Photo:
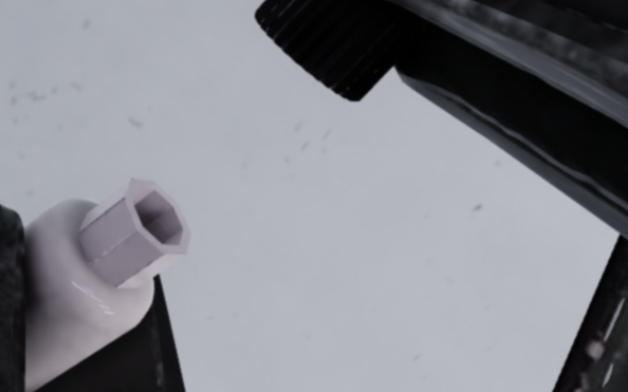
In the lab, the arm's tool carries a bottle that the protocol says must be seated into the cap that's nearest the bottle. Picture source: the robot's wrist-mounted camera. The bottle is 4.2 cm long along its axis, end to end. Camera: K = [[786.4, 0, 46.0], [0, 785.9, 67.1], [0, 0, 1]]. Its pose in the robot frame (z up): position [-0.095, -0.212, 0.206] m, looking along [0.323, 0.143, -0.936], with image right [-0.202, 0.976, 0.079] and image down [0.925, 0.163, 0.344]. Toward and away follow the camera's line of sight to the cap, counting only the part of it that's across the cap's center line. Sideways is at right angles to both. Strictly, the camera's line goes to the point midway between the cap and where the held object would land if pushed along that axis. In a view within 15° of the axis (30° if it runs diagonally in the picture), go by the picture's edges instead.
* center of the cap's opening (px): (304, 57)
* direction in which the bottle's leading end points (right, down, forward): [0.61, -0.60, -0.52]

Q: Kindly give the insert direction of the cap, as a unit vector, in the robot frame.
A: [-0.91, 0.41, 0.11]

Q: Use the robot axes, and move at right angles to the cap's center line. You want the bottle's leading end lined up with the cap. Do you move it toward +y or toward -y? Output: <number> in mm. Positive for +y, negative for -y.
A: 0

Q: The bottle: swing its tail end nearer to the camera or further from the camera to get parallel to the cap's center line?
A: nearer

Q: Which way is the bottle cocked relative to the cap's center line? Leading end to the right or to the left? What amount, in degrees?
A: 8° right

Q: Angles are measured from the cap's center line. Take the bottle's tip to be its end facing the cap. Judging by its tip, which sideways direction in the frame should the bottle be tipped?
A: Left
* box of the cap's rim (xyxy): [260, 20, 349, 96]

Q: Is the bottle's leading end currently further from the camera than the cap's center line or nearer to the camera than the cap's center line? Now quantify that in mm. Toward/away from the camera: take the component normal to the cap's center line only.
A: 0 mm
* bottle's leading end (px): (158, 216)
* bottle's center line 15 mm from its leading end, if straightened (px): (88, 288)
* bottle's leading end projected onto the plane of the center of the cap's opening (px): (307, 60)
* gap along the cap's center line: 28 mm
